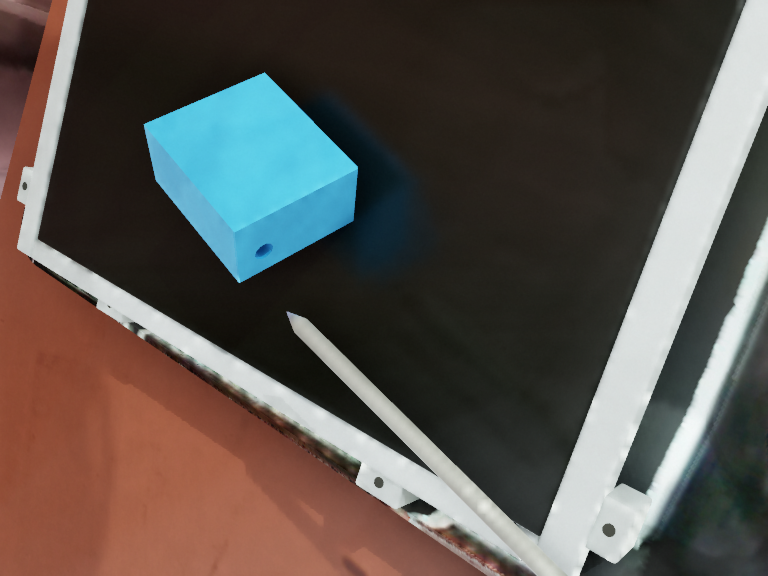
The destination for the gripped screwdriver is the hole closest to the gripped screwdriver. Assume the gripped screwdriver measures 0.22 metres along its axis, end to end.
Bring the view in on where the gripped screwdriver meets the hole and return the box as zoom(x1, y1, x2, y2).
zoom(180, 200, 360, 380)
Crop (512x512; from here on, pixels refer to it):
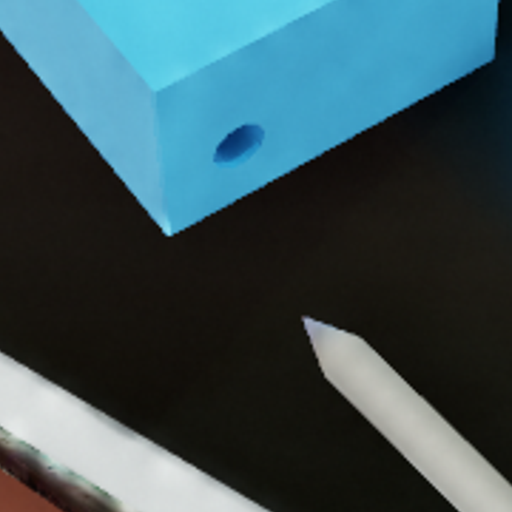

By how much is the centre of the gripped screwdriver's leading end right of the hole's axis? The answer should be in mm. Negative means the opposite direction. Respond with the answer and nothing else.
-5.6

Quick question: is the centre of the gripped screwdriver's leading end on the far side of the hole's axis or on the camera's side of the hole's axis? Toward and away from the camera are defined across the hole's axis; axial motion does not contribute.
camera's side

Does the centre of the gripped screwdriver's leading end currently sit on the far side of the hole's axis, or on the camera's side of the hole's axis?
camera's side

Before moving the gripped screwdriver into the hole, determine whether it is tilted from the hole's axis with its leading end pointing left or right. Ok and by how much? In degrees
left, 5 degrees

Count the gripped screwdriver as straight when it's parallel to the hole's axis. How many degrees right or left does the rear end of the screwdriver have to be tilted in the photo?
5° left.

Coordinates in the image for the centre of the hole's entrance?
[239, 146]

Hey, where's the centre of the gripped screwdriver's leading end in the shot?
[301, 315]

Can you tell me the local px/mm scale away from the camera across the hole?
5.5

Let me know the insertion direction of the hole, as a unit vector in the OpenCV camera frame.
[-0.62, -0.67, 0.40]

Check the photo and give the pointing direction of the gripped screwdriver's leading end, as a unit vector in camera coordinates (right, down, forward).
[-0.69, -0.63, 0.37]

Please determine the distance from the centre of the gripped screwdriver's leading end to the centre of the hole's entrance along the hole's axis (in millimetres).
20.4 mm

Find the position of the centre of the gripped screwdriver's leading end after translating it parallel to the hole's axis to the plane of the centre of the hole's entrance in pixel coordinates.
[177, 166]
